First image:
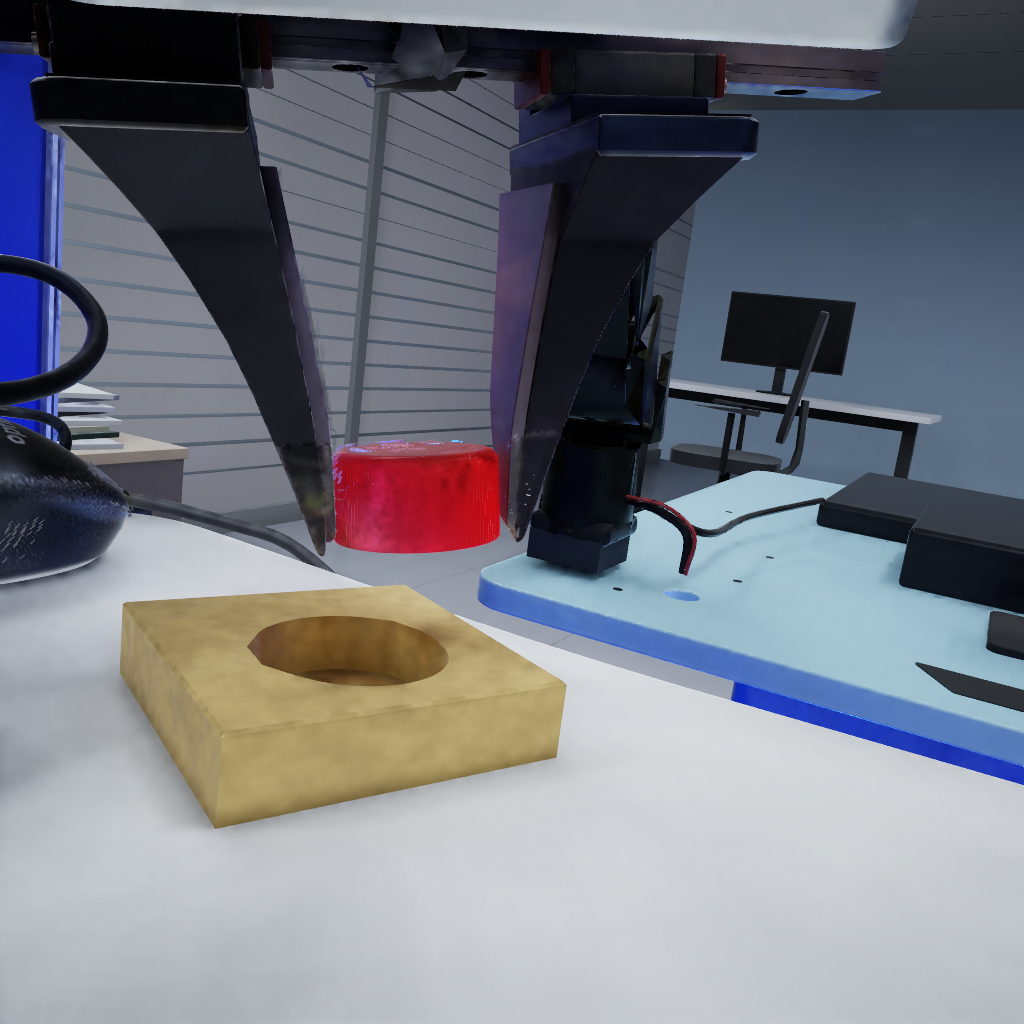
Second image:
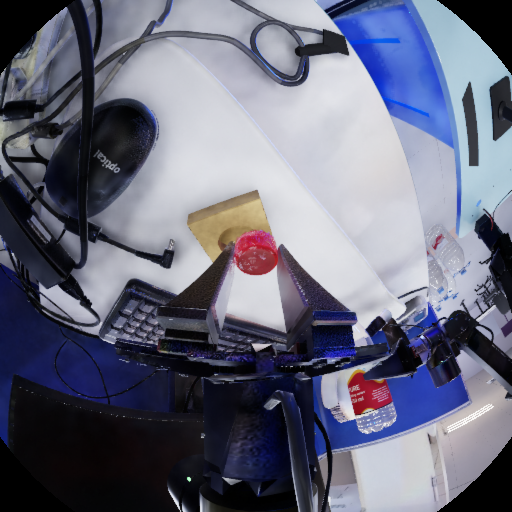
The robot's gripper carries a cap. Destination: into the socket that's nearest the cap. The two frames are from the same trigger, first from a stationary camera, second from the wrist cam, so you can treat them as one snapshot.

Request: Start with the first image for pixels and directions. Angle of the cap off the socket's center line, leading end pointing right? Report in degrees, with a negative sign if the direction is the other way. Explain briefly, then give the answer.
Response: Leading end at (413, 541)
10 mm back along its center line: (412, 489)
If it were straight, that would be at (419, 490)
The difference has a component of 6.7 px left
At about 5.26 px/mm, that's 6.7 / 5.26 = 1.3 mm
Its back end leans asin(1.3 / 10) = 7° that way, so its leading end points right
Final answer: 7

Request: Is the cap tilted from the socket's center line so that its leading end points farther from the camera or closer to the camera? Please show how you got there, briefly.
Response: Leading end at (413, 541)
10 mm back along its center line: (412, 489)
If it were straight, that would be at (419, 490)
The difference has a component of 0.3 px farther from the camera
At about 0.93 px/mm, that's 0.3 / 0.93 = 0.3 mm
Its back end leans asin(0.3 / 10) = 2° that way, so its leading end points closer to the camera
Final answer: Closer

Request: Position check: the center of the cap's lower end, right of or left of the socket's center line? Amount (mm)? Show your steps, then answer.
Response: Leading end at (413, 541), socket at (351, 647)
Gap along the axis ≈ 17.5 mm
Pushed straight in, it lands at (404, 627)
Its miss has a component of 51.2 px right
Scale that way ≈ 5.34 px/mm
Offset = 51.2 / 5.34 = 9.6 mm
Final answer: 9.6 mm right

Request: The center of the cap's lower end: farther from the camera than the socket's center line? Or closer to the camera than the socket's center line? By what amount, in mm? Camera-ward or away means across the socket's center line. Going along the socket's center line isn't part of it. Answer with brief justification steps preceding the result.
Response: The first image: leading end at (413, 541), socket at (351, 647)
The second image: leading end at (255, 244), socket at (238, 241)
Let g be the gap along the axis, d the offset away from the first image's camera, and s the offset to the right in the first image
s ≈ 9.6 mm
In the first image it looks 21.0 mm out along the axis: 0.94 g + 0.34 d - 0.01 s = 21.0
In the second image it looks 4.0 mm out along the axis: 0.69 g - 0.71 d + 0.17 s = 4.0
Solving: g = 17.5 mm, d = 13.7 mm
Final answer: 13.7 mm farther
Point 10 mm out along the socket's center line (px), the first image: (356, 594)
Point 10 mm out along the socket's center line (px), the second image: (239, 249)
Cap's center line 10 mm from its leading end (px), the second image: (255, 253)
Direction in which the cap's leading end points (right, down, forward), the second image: [-0.02, -0.69, 0.72]
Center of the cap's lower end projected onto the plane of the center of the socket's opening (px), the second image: (252, 230)
